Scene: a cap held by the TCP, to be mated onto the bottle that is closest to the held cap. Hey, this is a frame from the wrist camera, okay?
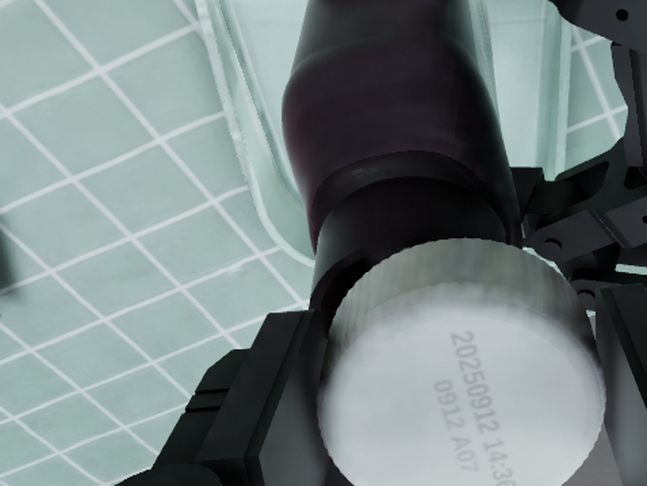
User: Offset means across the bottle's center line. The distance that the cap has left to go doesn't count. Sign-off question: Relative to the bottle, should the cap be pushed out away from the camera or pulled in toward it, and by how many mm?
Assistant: Out away from the camera, 4 mm
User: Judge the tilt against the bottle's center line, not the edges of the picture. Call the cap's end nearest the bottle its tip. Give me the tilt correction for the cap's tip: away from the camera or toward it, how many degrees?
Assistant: Toward the camera, 13°
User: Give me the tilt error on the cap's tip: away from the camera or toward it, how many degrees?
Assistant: Away from the camera, 13°
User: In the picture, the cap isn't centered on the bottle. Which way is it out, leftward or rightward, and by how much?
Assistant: Rightward, 8 mm
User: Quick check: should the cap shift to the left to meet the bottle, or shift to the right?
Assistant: It should shift to the left.
